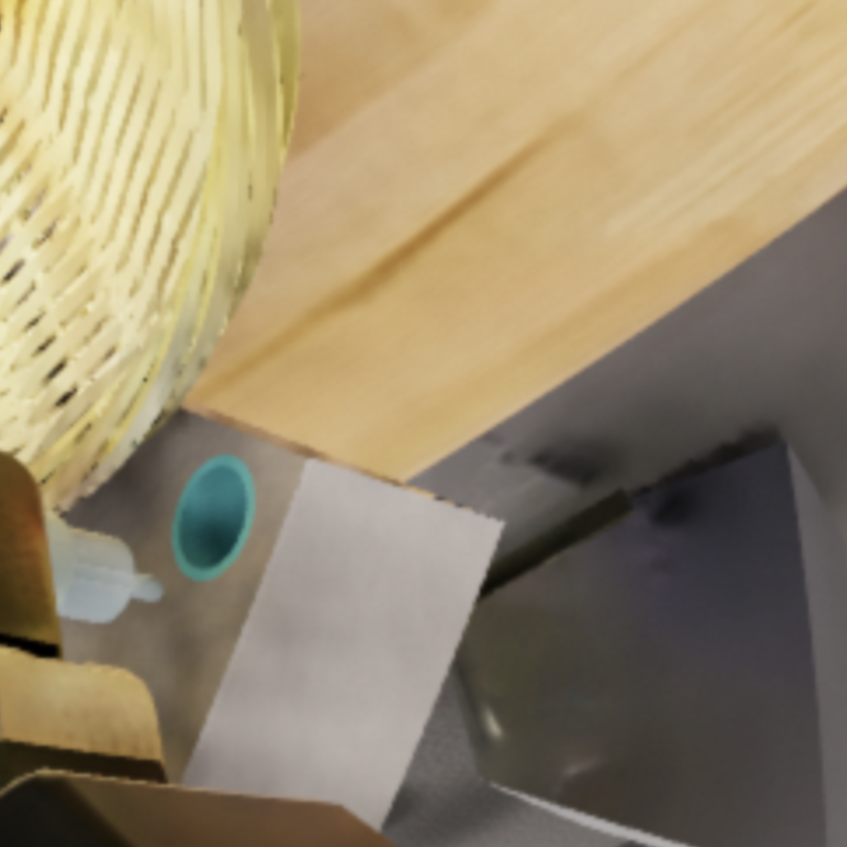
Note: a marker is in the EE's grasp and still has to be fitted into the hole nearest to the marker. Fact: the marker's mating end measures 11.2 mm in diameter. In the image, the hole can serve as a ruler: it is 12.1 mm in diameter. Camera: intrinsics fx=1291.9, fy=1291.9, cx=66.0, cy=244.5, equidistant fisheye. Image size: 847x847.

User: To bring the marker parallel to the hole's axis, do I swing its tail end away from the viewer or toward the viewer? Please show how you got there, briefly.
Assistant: Leading end at (160, 590)
10 mm back along its center line: (91, 577)
If it were straight, that would be at (86, 571)
The difference has a component of 6.1 px toward the viewer
At about 4.96 px/mm, that's 6.1 / 4.96 = 1.2 mm
Its tail end leans asin(1.2 / 10) = 7° that way, so its leading end points away from the viewer
Answer: away
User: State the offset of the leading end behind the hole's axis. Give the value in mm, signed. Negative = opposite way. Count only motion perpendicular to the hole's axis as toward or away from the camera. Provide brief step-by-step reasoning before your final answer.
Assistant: Leading end at (160, 590), hole at (212, 517)
Gap along the axis ≈ 4.4 mm
Pushed straight in, it lands at (192, 598)
Its miss has a component of 2.5 px toward the viewer
Scale that way ≈ 5.24 px/mm
Offset = 2.5 / 5.24 = 0.5 mm
Answer: -0.5
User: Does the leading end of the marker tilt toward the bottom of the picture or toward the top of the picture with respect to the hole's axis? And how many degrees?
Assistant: up, 2°
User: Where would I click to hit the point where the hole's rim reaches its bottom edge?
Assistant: (197, 569)
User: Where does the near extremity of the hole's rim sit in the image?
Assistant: (244, 524)
